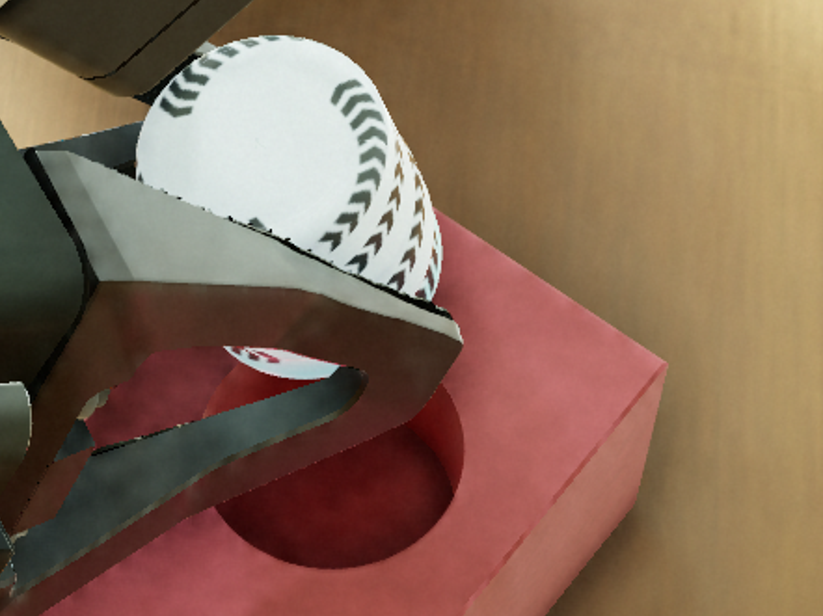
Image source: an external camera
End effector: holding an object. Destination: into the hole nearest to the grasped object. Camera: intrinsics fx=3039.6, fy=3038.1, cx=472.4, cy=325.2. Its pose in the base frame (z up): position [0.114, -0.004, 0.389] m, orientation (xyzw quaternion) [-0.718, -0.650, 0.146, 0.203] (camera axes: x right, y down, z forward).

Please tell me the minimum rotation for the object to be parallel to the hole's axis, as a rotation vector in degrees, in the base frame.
[-13, -2, 0]
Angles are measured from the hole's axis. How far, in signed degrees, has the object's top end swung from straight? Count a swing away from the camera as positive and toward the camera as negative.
-4°
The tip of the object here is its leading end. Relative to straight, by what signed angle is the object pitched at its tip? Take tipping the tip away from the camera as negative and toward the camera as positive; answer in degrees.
-4°
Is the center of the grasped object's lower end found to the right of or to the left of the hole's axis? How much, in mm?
left, 2.1 mm
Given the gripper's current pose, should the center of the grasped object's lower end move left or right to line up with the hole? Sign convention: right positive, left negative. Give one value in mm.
2.1
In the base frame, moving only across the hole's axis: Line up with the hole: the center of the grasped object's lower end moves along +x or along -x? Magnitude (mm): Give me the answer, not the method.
+x, 22.4 mm
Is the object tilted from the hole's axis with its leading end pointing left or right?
right
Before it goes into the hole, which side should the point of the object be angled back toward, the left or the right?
It should be angled back toward the left.
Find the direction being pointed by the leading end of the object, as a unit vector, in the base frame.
[-0.03, 0.23, -0.97]
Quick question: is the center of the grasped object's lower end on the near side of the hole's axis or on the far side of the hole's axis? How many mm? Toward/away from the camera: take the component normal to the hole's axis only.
far side, 22.3 mm
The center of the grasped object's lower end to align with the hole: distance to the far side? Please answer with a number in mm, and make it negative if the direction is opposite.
-22.3
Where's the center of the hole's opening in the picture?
(331,447)
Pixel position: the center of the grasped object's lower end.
(319,267)
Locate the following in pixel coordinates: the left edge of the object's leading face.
(197,276)
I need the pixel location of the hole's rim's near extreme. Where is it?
(328,569)
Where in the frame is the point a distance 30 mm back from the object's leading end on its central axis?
(265,157)
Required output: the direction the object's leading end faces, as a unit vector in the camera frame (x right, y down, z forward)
[0.17, 0.42, 0.89]
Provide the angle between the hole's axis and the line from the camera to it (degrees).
26°
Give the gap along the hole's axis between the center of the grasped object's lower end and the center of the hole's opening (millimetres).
7.0 mm
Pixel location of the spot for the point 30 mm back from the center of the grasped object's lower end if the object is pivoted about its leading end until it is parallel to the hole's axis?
(322,143)
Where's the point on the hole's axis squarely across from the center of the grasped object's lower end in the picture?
(332,422)
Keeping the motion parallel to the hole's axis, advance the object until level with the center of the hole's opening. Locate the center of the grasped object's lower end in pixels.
(319,294)
